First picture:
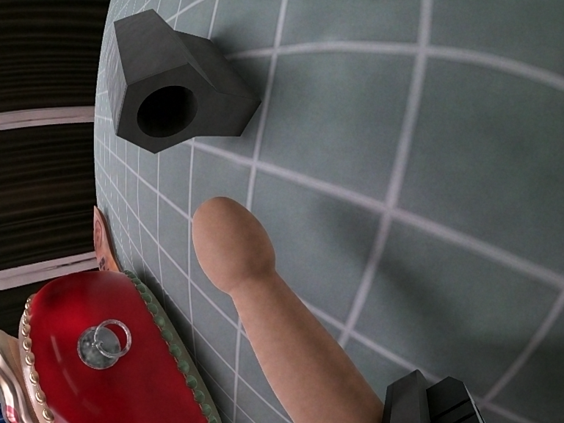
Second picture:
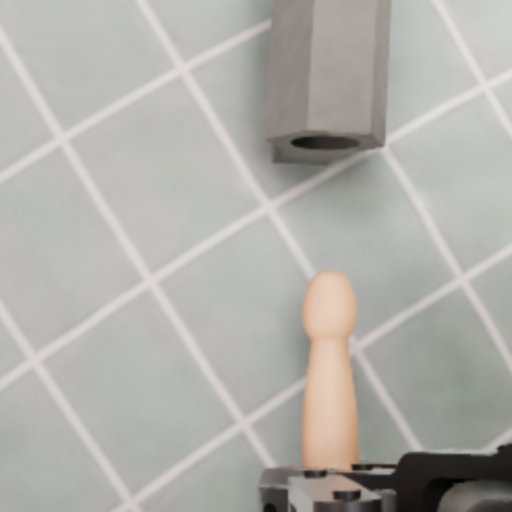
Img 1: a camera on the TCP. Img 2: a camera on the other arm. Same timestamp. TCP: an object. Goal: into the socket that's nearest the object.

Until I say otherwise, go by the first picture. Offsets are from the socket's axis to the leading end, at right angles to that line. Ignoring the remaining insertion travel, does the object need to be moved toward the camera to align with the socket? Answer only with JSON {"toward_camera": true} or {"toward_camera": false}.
{"toward_camera": false}
